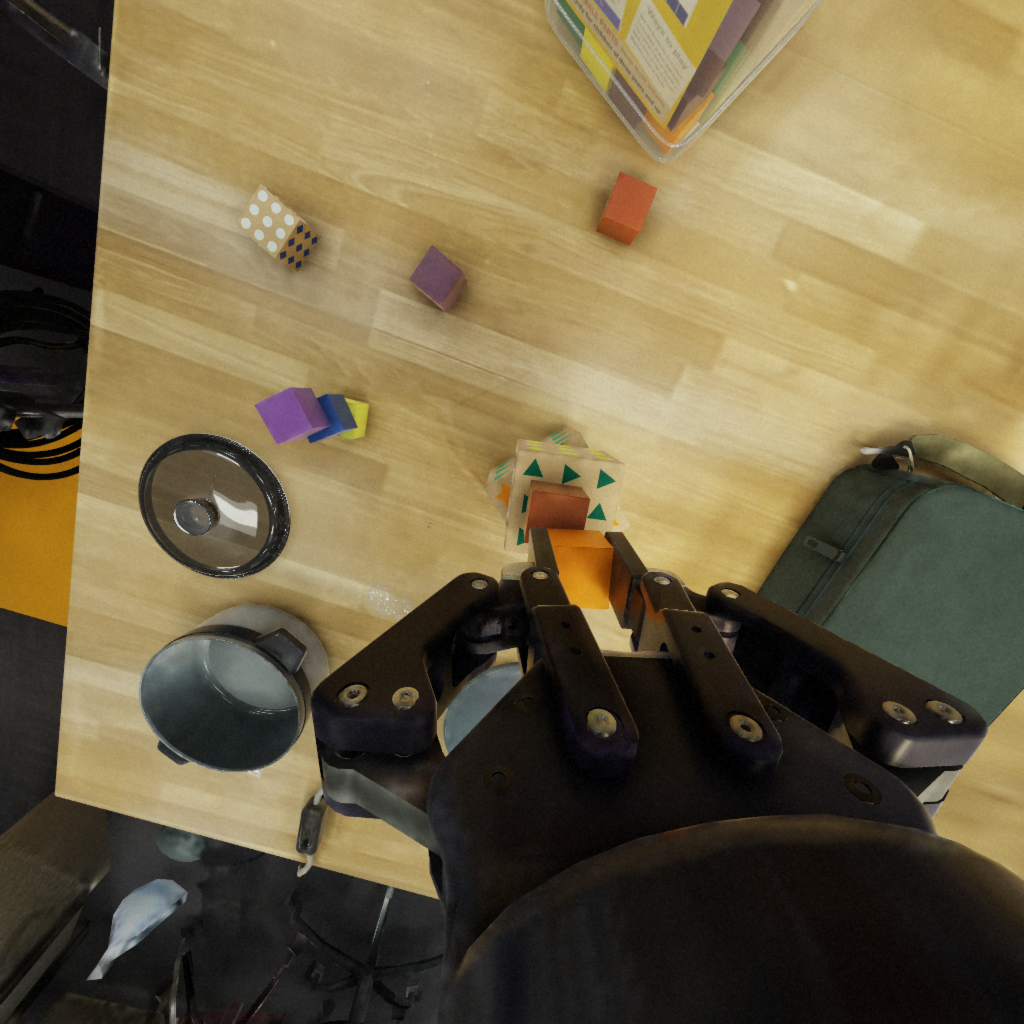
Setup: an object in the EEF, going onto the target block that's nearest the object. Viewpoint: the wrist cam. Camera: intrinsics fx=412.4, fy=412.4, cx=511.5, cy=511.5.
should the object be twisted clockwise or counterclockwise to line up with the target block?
clockwise
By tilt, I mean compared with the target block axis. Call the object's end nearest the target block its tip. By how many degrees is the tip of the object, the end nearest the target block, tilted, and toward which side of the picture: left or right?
3° to the left
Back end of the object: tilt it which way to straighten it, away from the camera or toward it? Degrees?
Away from the camera, 2°
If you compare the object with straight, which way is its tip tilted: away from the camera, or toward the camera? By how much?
Away from the camera, 2 degrees
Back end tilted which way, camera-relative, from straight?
Toward the camera.
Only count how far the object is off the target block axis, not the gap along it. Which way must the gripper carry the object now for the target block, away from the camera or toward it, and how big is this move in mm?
Toward the camera, 16 mm.
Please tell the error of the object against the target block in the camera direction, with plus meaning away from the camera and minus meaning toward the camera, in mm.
+16 mm
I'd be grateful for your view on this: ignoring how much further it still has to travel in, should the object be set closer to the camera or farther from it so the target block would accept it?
closer
